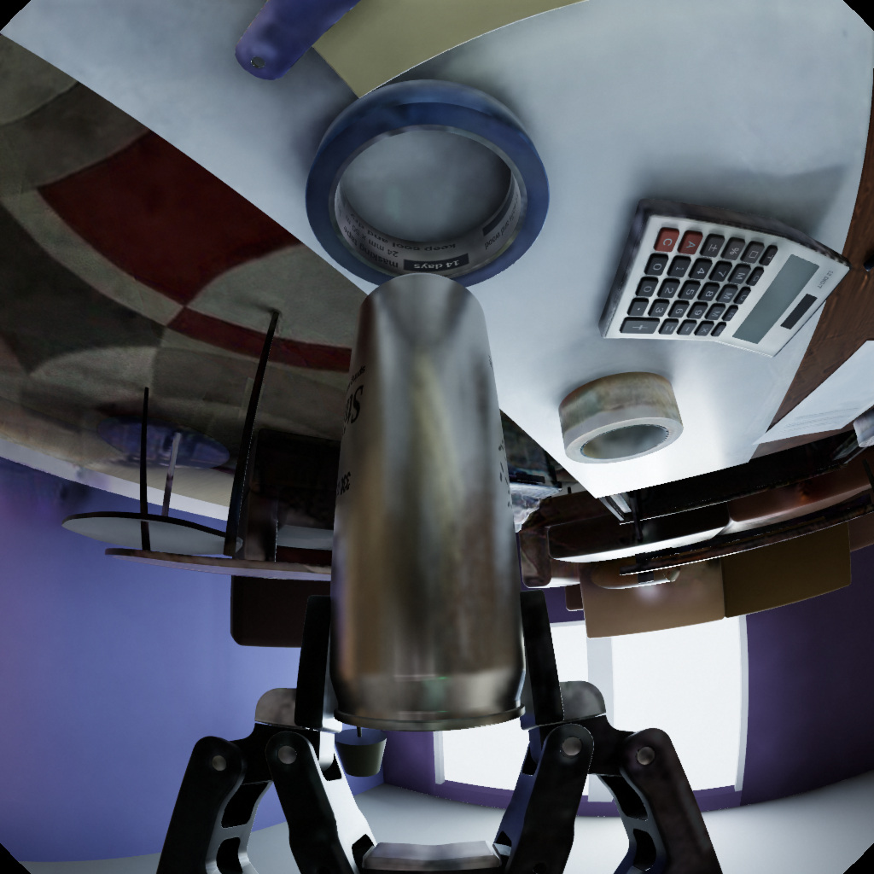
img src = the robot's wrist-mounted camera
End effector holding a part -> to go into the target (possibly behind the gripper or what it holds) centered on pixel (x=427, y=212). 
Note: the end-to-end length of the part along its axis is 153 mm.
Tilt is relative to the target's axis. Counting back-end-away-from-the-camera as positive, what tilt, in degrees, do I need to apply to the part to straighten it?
10 degrees
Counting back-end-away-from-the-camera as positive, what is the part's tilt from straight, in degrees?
-10 degrees
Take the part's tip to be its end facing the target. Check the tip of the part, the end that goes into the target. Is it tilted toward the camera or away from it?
Away from it
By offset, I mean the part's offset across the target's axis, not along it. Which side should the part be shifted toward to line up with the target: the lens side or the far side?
the lens side
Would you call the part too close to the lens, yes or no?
No
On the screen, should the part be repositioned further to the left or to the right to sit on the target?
It should be repositioned further to the right.
